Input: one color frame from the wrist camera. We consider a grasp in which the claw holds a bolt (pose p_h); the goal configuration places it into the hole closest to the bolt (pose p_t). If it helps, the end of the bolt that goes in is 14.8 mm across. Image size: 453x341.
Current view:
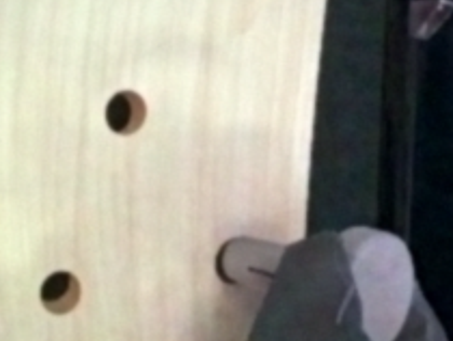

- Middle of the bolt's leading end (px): x=239, y=258
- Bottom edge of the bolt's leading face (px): x=231, y=279
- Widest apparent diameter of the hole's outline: 48 px
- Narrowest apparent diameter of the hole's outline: 38 px
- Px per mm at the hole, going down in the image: 3.1
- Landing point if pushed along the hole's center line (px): x=232, y=255
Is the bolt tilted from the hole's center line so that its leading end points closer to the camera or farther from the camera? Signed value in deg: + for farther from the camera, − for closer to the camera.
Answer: -5
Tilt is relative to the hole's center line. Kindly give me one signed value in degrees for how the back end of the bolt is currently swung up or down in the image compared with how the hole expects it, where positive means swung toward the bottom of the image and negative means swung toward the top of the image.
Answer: -5°
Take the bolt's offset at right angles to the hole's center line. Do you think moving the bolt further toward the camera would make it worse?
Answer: Yes
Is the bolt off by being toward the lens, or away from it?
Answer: Toward the lens, 1.7 mm.
